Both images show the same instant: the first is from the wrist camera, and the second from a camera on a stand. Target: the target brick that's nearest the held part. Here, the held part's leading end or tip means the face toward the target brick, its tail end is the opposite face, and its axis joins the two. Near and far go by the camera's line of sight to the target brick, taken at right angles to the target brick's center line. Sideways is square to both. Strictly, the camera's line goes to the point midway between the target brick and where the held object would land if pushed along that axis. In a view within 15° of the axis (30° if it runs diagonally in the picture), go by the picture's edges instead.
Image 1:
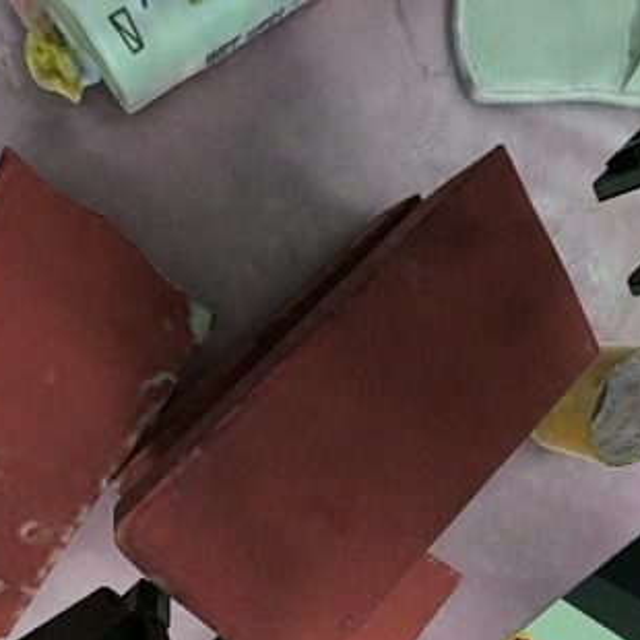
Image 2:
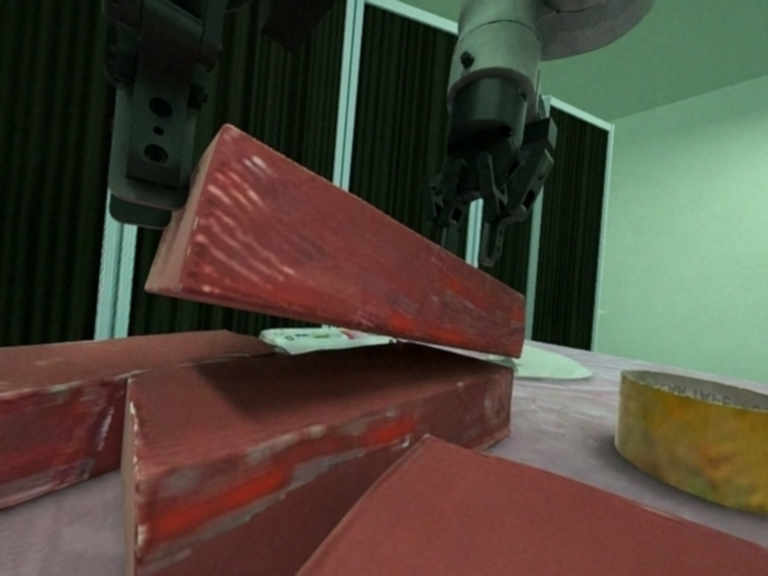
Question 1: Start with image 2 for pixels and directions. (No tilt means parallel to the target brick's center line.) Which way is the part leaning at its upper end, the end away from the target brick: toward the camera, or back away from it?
Back away from it

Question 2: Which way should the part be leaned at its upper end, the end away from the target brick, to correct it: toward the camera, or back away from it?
Toward the camera

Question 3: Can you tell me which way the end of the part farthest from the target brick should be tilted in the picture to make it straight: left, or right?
Left

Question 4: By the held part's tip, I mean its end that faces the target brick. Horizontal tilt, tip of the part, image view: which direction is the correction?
Right

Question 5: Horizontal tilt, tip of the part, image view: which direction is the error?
Left

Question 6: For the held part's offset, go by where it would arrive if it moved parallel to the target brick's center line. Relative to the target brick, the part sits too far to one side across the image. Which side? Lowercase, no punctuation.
right
